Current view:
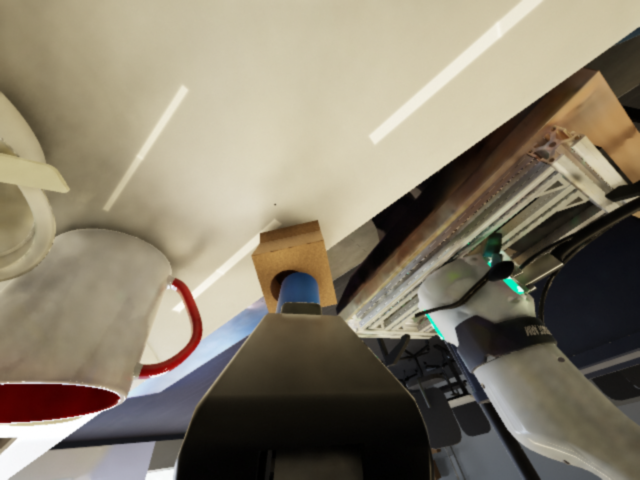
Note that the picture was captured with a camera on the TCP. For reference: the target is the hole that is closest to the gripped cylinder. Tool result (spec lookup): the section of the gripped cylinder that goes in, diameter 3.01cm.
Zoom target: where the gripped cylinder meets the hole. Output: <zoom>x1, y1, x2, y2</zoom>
<zoom>250, 230, 350, 330</zoom>
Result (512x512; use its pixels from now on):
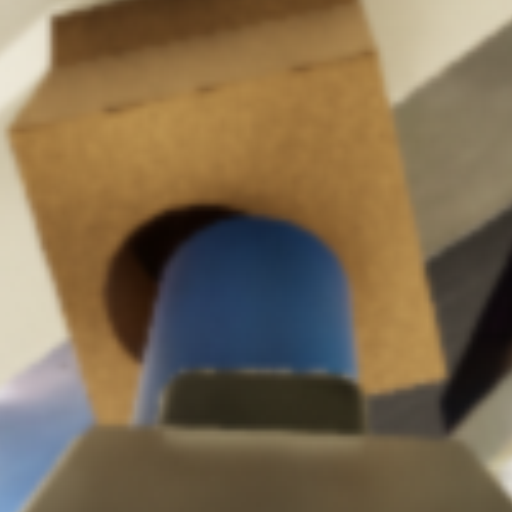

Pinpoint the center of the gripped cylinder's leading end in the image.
(255, 301)

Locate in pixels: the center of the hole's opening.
(205, 297)

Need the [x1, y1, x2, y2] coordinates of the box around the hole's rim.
[104, 204, 305, 387]

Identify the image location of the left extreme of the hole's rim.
(103, 291)

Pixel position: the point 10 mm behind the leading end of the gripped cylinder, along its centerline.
(253, 336)

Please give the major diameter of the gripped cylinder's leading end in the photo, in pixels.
192

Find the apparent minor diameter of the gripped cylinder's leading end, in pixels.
167

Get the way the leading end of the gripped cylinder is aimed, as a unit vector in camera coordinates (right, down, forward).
[-0.05, -0.32, 0.95]

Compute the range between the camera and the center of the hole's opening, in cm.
18.3 cm

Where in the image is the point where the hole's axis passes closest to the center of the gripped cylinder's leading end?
(205, 300)

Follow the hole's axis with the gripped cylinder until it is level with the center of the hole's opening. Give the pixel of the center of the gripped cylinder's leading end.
(255, 298)
